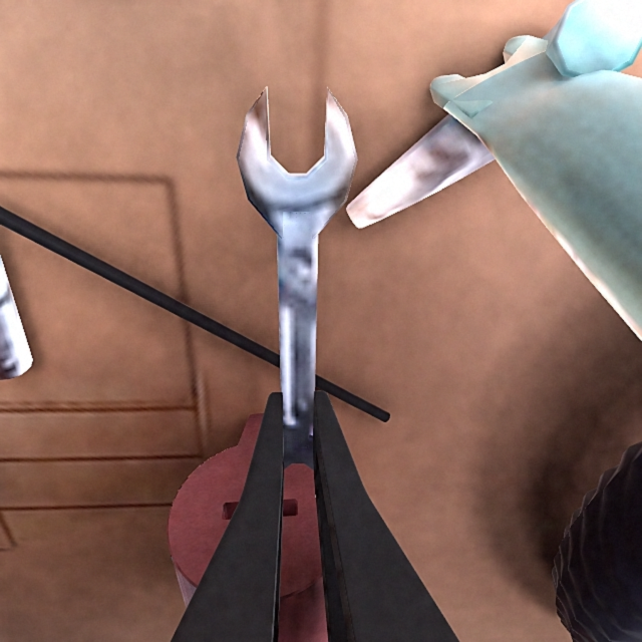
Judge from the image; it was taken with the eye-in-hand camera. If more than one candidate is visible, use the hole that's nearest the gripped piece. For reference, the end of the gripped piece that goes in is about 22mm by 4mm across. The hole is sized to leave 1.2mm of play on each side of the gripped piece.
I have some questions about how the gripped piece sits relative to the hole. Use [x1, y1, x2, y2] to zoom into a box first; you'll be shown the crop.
[130, 280, 410, 560]
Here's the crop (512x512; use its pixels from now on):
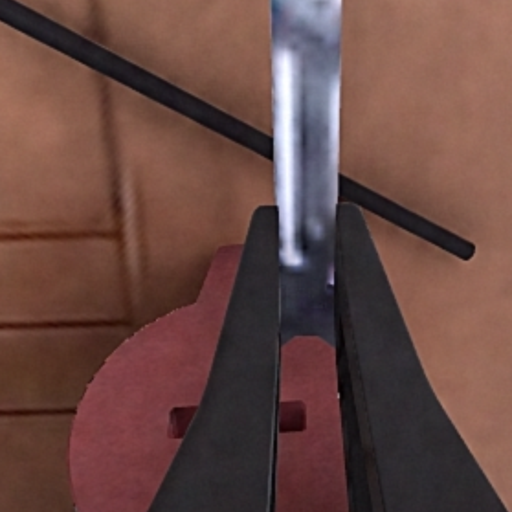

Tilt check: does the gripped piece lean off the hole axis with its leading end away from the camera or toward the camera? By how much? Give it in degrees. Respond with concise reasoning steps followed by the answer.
Leading end at [306, 390]
50 mm back along its center line: [306, 150]
If it were straight, that would be at [302, 160]
The difference has a component of 10.0 px away from the camera
At about 4.59 px/mm, that's 10.0 / 4.59 = 2.2 mm
Its back end leans asin(2.2 / 50) = 3° that way, so its leading end points toward the camera
Answer: toward, 3°

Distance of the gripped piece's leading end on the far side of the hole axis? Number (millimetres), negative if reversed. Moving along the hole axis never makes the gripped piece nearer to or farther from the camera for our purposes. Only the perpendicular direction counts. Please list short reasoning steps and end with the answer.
Leading end at [306, 390], hole at [237, 419]
Gap along the axis ≈ 11.4 mm
Pushed straight in, it lands at [307, 431]
Its miss has a component of 19.4 px toward the camera
Scale that way ≈ 5.0 px/mm
Offset = 19.4 / 5.0 = 3.9 mm
Answer: -3.9

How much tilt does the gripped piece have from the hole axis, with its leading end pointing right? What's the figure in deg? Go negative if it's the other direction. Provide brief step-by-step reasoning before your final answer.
Leading end at [306, 390]
50 mm back along its center line: [306, 150]
If it were straight, that would be at [302, 160]
The difference has a component of 5.7 px right
At about 7.24 px/mm, that's 5.7 / 7.24 = 0.8 mm
Its back end leans asin(0.8 / 50) = 1° that way, so its leading end points left
Answer: -1

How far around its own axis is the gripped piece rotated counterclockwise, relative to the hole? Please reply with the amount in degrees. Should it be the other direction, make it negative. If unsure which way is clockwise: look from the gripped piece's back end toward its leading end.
-2
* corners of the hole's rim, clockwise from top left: [170, 407], [305, 400], [306, 431], [166, 439]
